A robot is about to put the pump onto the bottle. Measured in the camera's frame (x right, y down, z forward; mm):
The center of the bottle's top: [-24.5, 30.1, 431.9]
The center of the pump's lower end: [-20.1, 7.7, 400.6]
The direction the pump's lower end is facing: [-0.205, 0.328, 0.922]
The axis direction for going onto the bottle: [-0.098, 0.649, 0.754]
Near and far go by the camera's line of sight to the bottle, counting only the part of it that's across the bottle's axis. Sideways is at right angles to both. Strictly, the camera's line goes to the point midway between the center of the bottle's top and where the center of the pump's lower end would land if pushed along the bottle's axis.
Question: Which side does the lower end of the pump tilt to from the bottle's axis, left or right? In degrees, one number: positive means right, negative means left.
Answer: -7
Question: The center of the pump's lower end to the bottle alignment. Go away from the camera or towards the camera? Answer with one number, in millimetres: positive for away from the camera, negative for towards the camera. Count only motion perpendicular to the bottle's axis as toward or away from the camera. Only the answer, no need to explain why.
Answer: 3
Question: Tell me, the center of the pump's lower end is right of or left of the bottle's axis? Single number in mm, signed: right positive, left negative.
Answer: 1
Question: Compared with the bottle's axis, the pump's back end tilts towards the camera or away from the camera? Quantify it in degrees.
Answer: Towards, 21 degrees
